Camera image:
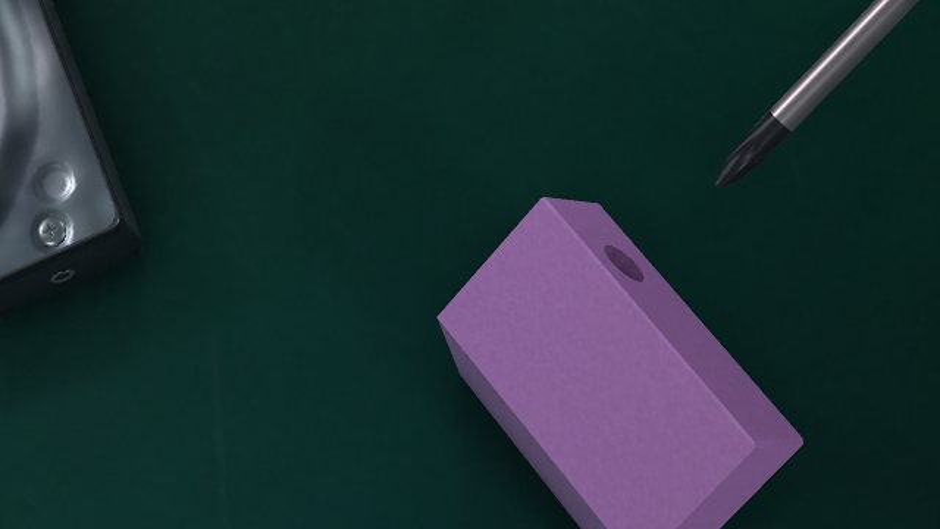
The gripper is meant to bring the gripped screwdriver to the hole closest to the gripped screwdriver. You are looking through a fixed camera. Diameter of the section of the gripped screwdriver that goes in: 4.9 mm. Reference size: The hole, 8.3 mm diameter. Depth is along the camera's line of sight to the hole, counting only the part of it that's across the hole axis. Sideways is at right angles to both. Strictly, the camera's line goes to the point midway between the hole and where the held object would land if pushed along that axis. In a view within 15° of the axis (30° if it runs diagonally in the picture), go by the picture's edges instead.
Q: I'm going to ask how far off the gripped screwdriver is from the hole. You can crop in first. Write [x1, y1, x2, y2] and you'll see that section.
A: [540, 50, 860, 370]
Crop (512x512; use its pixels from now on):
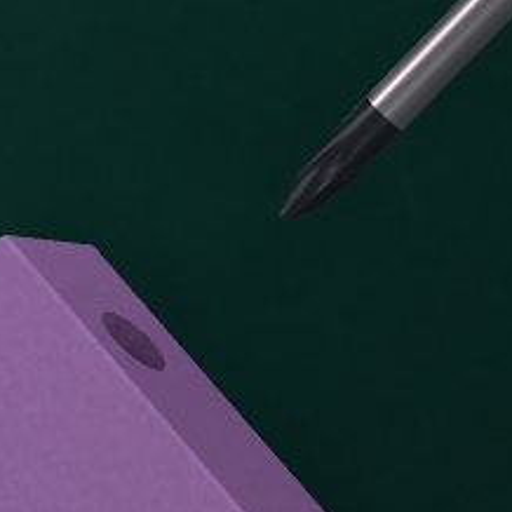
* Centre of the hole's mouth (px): (133, 341)
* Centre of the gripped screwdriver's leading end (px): (283, 217)
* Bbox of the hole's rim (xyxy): [102, 311, 165, 370]
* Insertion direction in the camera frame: [-0.62, 0.70, 0.35]
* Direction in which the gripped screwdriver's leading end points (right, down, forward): [-0.67, 0.70, 0.24]
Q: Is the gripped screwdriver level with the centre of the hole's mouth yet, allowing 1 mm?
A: No
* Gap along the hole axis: 20.7 mm
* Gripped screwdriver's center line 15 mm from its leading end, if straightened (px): (386, 104)
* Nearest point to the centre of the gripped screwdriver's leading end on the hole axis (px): (269, 192)
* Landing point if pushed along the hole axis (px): (146, 367)
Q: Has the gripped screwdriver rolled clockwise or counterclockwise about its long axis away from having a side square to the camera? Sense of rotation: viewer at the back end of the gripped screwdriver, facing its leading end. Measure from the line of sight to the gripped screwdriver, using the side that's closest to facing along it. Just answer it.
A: Clockwise
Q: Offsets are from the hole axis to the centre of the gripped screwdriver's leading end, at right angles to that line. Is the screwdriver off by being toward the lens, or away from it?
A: Toward the lens, 3.4 mm.
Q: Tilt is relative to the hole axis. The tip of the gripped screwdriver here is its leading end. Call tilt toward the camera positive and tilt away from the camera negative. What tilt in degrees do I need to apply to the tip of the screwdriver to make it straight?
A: -7°
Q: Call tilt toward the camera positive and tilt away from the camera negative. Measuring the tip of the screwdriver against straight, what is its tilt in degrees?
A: +7°
